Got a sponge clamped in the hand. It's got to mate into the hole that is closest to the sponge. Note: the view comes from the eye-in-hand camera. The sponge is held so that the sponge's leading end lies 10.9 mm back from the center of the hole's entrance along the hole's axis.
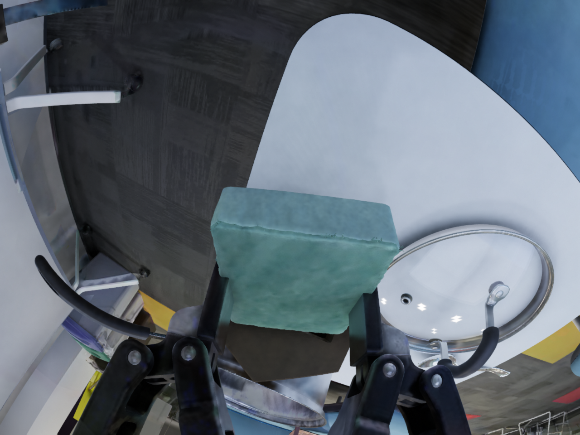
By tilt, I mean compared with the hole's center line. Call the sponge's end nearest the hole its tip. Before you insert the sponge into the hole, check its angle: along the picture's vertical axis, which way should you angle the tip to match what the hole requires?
Up

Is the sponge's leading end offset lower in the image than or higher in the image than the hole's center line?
Lower

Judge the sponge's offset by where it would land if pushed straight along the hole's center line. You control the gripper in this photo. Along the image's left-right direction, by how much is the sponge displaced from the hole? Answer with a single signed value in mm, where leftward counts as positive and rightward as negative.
+1.5 mm

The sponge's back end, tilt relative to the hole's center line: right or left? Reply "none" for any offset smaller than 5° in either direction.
none

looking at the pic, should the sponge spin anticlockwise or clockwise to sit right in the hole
clockwise

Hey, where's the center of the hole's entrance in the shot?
x=289, y=307

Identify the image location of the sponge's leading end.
x=287, y=316

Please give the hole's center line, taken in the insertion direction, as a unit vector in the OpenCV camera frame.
[-0.07, 0.26, 0.96]

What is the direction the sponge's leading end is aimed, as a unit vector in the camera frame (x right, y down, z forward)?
[-0.09, 0.68, 0.72]

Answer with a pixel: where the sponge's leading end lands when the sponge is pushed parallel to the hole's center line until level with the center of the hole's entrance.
x=286, y=315
